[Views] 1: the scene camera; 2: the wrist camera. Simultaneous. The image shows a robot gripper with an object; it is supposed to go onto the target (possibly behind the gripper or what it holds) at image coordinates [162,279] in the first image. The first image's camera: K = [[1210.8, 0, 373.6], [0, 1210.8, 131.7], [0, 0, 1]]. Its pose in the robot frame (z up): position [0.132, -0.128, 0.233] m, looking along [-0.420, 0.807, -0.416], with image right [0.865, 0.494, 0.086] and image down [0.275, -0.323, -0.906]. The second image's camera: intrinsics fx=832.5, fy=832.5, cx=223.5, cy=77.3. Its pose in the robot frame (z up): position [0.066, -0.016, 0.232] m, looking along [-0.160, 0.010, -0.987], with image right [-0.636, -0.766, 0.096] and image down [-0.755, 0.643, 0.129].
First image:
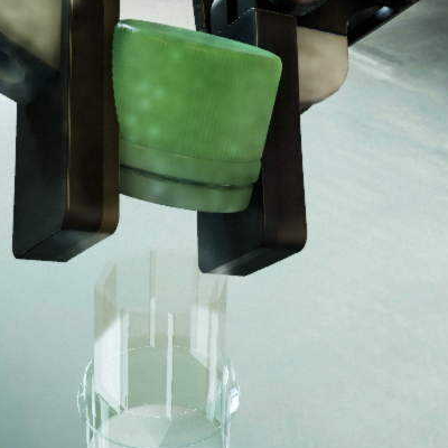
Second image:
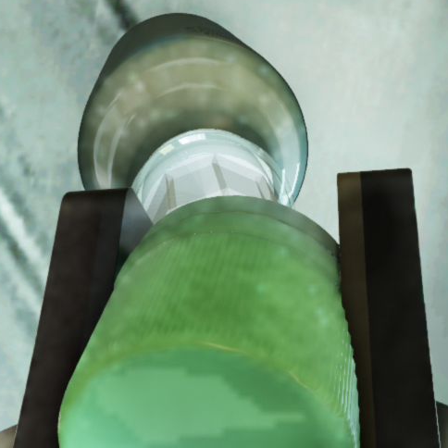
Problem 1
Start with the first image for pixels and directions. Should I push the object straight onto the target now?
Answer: No. Tilt the object's back end 12° left and 16° toward the camera, pivoting on its leading end. Shift the object 3.1 mm away from the camera. Then guide it straight on.
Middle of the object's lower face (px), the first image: (165, 188)
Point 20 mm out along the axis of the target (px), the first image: (164, 164)
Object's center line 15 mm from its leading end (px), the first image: (188, 89)
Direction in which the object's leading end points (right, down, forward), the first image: [-0.24, 0.96, 0.11]
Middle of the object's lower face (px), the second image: (243, 298)
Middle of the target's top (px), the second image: (223, 267)
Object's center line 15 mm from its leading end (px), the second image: (218, 398)
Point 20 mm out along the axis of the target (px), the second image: (241, 336)
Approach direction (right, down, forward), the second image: [-0.10, -0.13, 0.99]
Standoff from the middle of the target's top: 17.6 mm
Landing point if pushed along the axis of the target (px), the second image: (226, 244)
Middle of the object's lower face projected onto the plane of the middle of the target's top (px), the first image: (163, 290)
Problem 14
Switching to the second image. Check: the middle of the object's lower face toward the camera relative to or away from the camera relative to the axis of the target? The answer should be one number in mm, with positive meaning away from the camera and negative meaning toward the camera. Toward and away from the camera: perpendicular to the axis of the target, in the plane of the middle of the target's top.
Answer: -2.9
